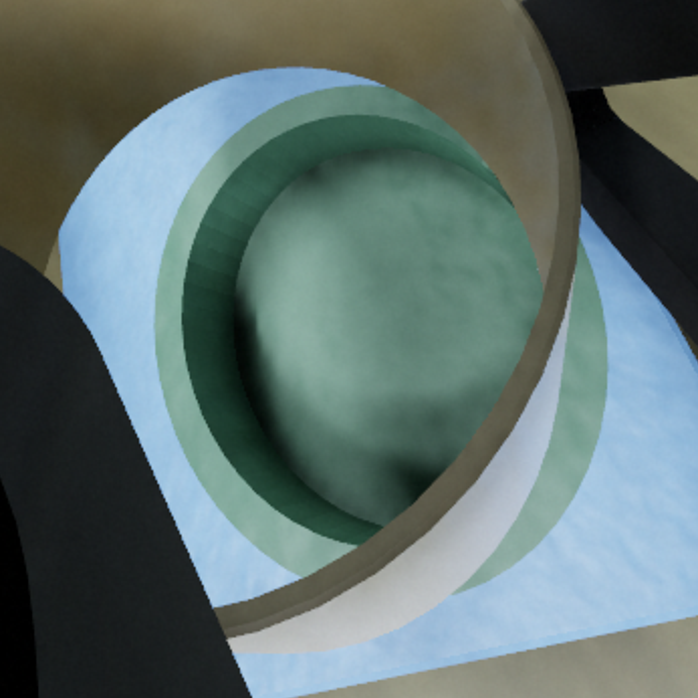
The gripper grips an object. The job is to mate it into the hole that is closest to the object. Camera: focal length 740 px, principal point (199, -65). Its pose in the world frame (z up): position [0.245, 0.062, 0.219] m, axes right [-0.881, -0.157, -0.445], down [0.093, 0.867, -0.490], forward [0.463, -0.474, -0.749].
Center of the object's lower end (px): (267, 285)
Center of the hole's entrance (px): (350, 301)
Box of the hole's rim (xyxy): [181, 115, 562, 548]
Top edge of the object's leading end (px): (348, 66)
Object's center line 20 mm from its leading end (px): (231, 233)
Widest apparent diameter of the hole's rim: 437 px
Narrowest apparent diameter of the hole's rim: 375 px
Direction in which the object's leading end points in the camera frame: [0.30, 0.67, 0.68]
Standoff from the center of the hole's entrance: 55.2 mm
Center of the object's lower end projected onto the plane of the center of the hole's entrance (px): (367, 321)
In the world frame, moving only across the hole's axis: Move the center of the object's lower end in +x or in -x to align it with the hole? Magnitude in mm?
3.8 mm +x
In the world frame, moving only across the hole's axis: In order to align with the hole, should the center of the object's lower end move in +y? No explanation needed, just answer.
No
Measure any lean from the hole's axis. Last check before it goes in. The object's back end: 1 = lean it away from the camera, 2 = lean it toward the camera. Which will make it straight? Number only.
1
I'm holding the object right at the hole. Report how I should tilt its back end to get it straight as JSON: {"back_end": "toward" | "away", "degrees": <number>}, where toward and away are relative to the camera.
{"back_end": "away", "degrees": 4}
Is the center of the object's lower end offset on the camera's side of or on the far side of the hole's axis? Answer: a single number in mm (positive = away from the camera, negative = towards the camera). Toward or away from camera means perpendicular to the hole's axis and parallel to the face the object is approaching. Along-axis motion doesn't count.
-4.4
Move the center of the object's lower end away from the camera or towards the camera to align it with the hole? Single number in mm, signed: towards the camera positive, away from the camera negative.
-4.4
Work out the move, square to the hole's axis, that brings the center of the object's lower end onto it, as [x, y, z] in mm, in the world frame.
[3.8, -3.2, 0.0]
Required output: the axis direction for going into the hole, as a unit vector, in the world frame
[0.00, 0.00, -1.00]
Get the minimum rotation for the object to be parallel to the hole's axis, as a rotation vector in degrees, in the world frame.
[-12, 7, 0]
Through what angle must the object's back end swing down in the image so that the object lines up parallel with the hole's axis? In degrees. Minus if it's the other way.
13
